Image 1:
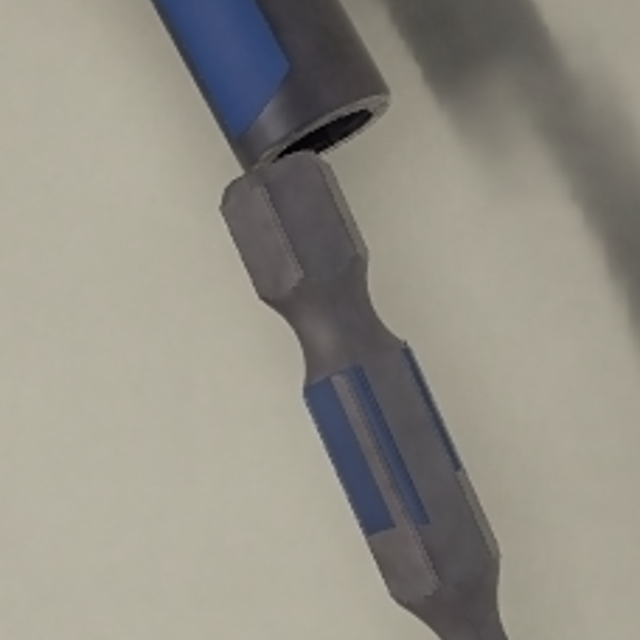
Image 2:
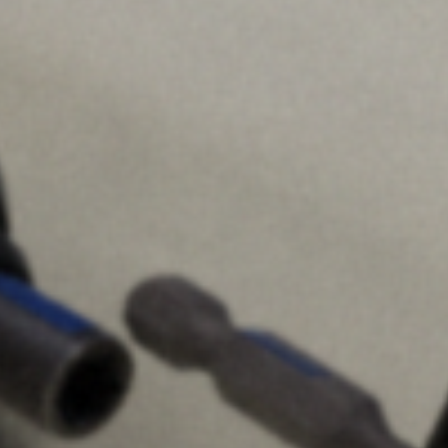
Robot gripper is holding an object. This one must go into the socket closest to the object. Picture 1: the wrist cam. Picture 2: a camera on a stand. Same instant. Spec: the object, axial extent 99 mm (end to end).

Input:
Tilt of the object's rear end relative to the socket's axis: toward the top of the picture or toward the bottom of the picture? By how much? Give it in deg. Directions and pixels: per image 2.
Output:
down, 3°

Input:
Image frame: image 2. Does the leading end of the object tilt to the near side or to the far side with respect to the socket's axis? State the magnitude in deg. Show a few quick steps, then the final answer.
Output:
If it were straight, the object would be seen about 53° from end-on
It's seen about 47° from end-on
Its rear end leans 53 - 47 = 6° to the near side, so its leading end points to the far side
Final answer: far side, 6°
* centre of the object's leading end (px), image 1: (267, 168)
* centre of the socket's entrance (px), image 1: (322, 138)
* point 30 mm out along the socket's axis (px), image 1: (558, 570)
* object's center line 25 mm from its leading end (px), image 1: (444, 568)
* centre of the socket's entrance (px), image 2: (91, 390)
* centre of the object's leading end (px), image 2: (149, 303)
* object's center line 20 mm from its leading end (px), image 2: (305, 403)
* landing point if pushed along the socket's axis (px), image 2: (135, 295)
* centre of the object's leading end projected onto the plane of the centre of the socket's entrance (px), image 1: (254, 144)

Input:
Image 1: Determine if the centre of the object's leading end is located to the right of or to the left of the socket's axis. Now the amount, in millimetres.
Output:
left, 3.7 mm
